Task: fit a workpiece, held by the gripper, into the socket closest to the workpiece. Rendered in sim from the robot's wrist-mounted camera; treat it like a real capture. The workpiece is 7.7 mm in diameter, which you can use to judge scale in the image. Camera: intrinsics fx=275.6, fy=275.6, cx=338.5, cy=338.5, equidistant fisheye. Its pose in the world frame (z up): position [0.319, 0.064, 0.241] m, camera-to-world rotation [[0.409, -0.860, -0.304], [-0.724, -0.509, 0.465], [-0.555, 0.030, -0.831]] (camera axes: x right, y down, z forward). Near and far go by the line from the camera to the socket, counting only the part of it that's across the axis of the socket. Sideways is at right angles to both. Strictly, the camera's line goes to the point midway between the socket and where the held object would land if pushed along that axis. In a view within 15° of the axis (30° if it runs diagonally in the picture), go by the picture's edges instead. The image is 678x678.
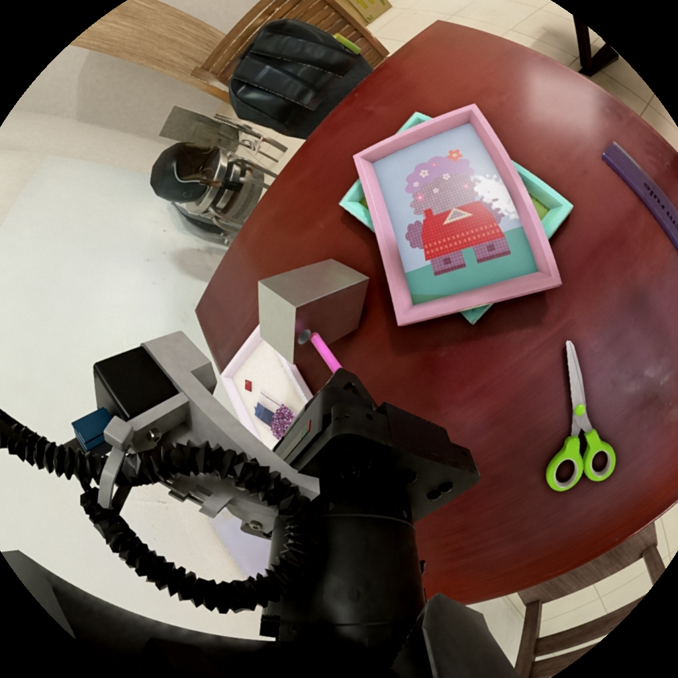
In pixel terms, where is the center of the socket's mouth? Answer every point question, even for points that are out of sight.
(304, 336)

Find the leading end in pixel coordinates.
(313, 335)

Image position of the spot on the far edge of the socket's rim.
(308, 339)

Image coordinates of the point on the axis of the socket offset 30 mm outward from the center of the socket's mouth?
(331, 357)

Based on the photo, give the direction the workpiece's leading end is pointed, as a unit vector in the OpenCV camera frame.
[-0.51, -0.66, 0.55]

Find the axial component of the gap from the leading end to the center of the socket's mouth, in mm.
6.6

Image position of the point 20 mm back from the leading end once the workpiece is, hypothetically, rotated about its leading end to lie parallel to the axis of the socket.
(331, 349)

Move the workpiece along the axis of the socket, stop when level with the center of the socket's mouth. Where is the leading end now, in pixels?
(307, 331)

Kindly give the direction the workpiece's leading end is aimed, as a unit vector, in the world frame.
[0.20, 0.96, -0.19]

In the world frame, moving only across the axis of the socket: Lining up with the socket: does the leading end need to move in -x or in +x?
-x

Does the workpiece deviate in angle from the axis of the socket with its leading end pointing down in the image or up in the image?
Up

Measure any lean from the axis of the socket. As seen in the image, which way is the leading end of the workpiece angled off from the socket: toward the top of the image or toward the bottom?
top

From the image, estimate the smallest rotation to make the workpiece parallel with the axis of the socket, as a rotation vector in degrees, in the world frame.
[11, 0, 11]

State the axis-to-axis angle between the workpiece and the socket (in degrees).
16
